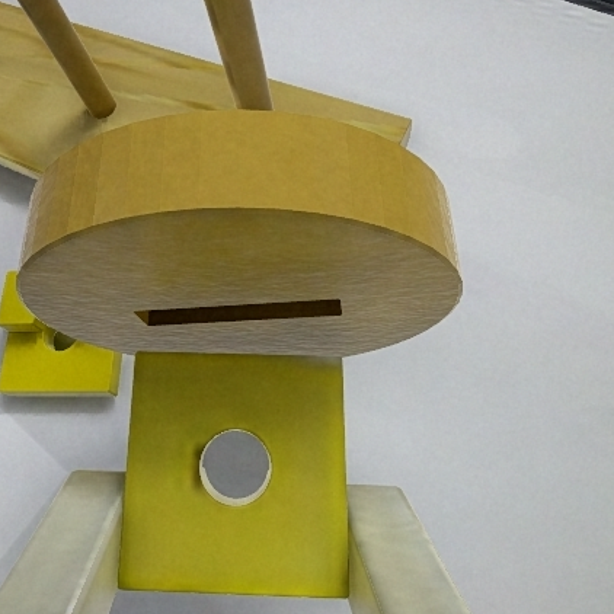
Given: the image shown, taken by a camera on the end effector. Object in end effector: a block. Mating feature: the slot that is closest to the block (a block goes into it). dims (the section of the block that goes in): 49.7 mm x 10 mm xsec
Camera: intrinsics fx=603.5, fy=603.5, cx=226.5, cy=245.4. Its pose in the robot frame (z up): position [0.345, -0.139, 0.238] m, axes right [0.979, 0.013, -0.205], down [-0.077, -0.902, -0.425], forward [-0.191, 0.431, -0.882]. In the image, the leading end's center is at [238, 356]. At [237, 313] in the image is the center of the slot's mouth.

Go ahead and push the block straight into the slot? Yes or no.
No. Swing the block's rear end 7° toward the camera, pivoting on its leading end. Turn it 11° counterclockwise, as seen from its rear end. Then slide it straight in.

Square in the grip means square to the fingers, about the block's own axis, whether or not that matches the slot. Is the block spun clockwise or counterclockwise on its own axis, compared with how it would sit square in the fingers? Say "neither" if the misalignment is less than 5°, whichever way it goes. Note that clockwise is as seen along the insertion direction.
neither

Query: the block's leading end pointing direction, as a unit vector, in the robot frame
[0.04, 0.99, 0.12]

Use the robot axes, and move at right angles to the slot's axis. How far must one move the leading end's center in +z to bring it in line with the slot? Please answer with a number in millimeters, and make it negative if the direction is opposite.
0

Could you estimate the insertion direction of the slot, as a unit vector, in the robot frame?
[0.00, 1.00, 0.00]

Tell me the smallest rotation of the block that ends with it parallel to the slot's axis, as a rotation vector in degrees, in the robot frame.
[-7, 0, 2]

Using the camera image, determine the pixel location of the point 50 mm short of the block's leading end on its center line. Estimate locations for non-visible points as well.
[232, 584]

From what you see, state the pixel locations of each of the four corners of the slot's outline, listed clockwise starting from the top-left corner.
[132, 311], [340, 298], [342, 315], [148, 326]

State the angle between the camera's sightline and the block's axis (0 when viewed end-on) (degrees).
82°

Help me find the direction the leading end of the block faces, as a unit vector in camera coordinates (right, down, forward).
[0.03, -0.95, 0.31]

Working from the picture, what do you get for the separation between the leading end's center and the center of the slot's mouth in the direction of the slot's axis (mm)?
11 mm

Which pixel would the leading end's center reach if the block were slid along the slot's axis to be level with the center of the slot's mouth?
[238, 313]

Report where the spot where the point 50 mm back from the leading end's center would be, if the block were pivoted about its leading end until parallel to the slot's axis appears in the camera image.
[236, 589]
